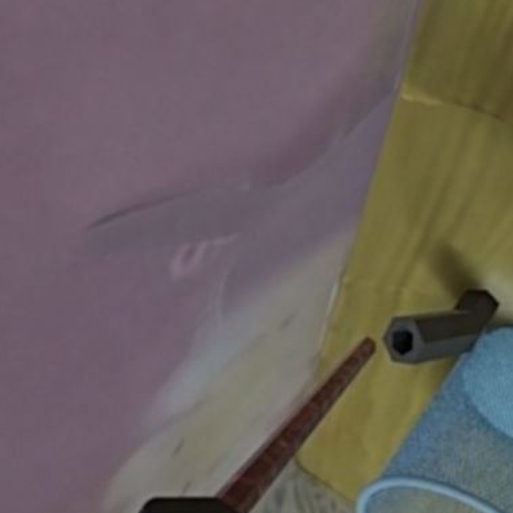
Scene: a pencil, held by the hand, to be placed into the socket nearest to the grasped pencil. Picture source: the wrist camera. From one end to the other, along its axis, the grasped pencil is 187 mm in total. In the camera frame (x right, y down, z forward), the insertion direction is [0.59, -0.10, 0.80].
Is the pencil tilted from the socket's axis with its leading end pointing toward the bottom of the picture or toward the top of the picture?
up
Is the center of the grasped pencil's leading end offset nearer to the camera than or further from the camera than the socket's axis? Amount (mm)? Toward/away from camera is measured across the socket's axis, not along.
nearer, 2.3 mm
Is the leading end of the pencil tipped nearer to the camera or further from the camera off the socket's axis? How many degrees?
further, 26°
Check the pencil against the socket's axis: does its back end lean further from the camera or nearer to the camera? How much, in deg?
nearer, 26°
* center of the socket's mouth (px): (402, 341)
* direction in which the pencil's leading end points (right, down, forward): [0.15, -0.24, 0.96]
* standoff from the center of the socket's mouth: 23.9 mm
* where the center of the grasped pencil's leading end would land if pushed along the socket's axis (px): (406, 339)
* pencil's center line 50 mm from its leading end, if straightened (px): (260, 364)
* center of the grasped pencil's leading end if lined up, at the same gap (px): (363, 347)
